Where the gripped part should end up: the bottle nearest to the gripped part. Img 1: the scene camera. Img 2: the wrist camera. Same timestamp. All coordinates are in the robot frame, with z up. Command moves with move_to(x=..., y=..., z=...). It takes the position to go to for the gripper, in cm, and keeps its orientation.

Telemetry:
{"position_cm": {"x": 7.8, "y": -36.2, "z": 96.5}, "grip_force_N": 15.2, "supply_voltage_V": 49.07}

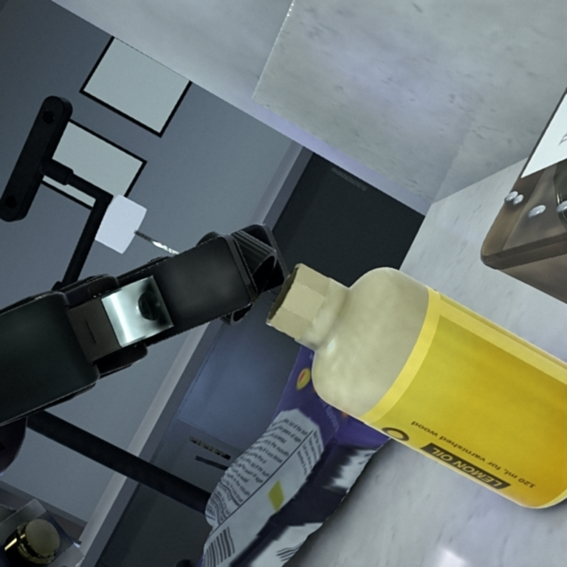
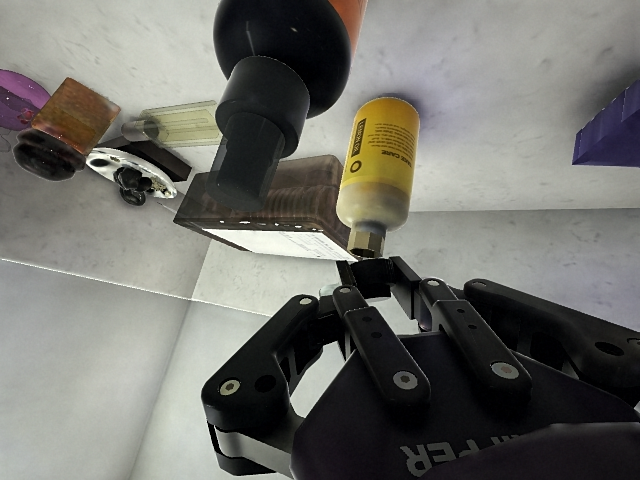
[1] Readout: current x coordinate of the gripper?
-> 7.8 cm
